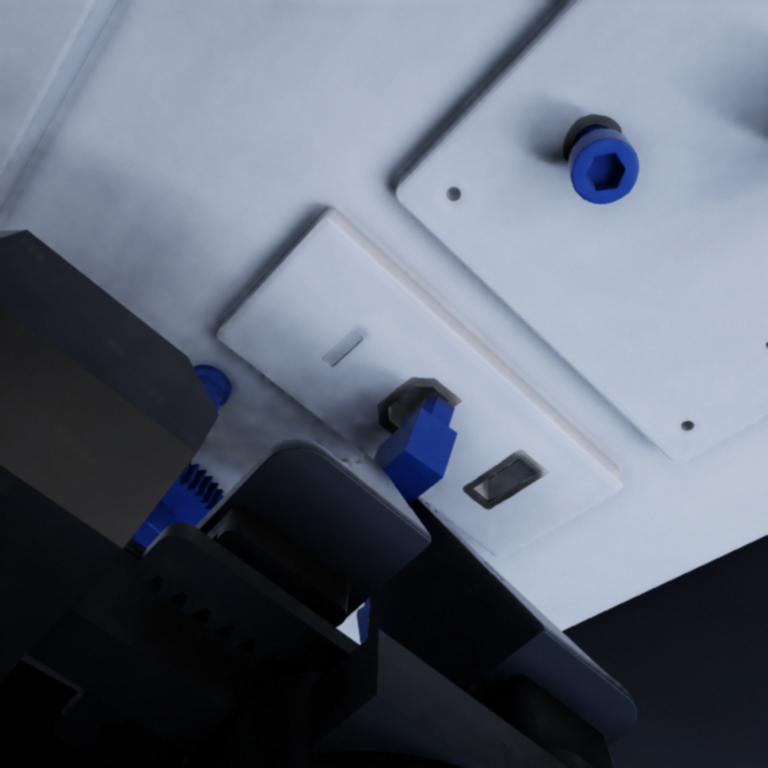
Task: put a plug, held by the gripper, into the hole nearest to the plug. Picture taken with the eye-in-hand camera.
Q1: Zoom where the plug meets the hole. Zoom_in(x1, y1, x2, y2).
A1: zoom_in(340, 350, 510, 520)
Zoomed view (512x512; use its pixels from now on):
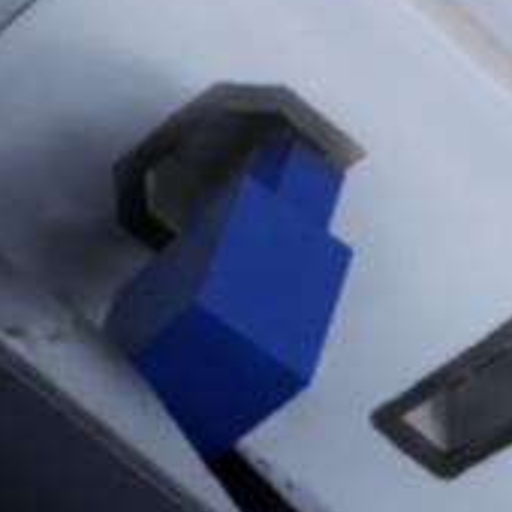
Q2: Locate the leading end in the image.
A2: (259, 197)
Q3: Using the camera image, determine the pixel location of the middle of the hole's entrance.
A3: (222, 174)
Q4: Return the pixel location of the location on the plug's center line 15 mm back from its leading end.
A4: (219, 307)
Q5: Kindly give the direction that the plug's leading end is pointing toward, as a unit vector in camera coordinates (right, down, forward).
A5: [0.28, -0.61, 0.74]
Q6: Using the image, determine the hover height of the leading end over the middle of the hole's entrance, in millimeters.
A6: 3
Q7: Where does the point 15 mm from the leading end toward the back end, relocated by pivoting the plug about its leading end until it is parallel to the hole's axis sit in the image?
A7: (244, 300)
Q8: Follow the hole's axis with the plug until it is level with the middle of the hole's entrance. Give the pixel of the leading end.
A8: (262, 179)
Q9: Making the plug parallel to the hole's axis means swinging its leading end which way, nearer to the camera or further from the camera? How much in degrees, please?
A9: 5.9 degrees further
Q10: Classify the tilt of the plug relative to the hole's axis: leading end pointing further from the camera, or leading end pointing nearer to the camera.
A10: Nearer
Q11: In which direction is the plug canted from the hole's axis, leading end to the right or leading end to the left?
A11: Right
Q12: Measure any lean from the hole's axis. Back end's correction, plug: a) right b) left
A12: a
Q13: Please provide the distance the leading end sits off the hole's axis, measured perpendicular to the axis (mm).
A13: 4
